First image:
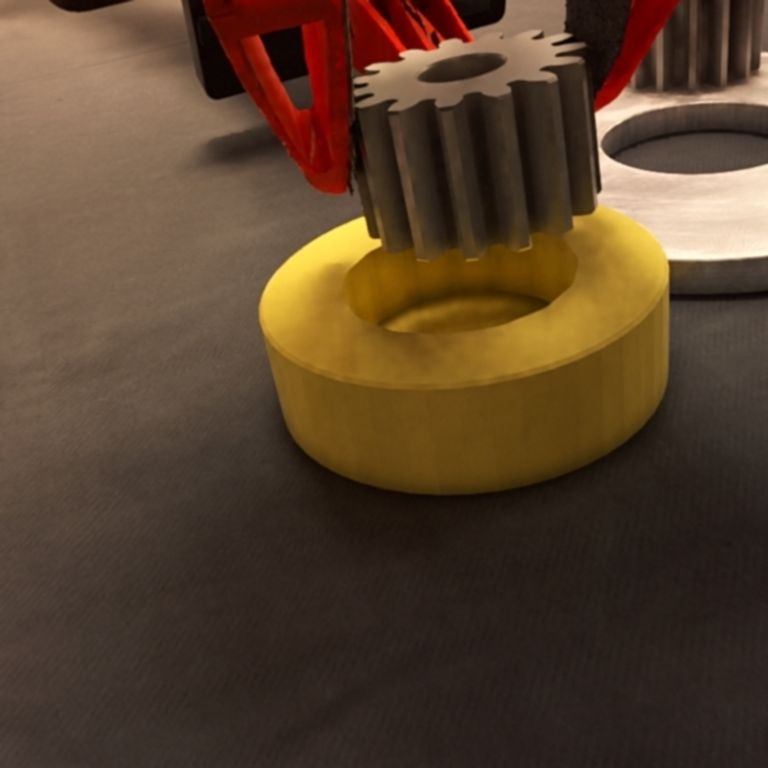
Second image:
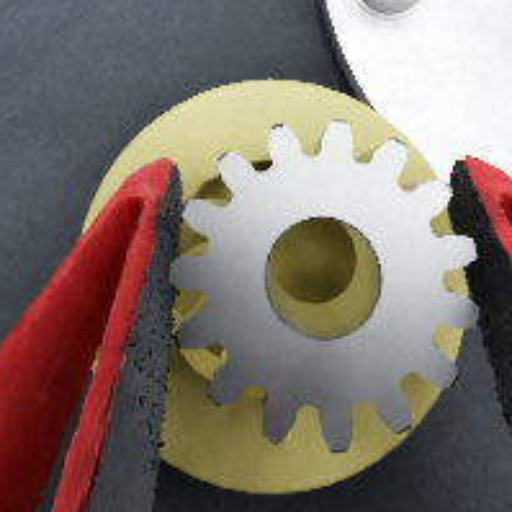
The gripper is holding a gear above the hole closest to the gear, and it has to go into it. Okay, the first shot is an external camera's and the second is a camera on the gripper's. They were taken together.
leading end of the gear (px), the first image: (482,209)
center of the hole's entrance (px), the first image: (457,272)
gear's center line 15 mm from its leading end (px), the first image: (470,129)
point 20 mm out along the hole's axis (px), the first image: (445,168)
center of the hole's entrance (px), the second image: (272,275)
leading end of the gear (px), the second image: (313,257)
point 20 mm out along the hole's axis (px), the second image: (276,296)
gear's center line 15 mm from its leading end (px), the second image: (318,267)
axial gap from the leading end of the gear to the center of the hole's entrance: 9 mm
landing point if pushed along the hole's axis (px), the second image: (308,251)
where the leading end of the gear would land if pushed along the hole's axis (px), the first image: (487,255)
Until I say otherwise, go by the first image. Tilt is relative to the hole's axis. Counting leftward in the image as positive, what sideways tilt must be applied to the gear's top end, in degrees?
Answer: -2.8°
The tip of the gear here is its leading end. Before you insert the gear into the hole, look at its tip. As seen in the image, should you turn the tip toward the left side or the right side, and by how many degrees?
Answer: The left side, 2.8 degrees
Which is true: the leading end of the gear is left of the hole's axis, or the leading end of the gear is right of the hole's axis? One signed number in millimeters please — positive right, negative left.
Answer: +6
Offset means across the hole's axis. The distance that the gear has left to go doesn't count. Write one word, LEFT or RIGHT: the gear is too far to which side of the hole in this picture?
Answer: RIGHT
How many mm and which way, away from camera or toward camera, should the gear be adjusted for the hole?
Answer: 6 mm toward the camera.
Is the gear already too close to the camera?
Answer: No
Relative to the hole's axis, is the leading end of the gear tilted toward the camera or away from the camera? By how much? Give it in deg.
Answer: toward, 1.2°
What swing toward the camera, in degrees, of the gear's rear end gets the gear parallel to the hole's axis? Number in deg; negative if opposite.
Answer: +1.2
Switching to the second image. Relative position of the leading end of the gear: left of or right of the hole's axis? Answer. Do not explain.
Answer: right
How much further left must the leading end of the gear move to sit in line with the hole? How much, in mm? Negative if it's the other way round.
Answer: +7
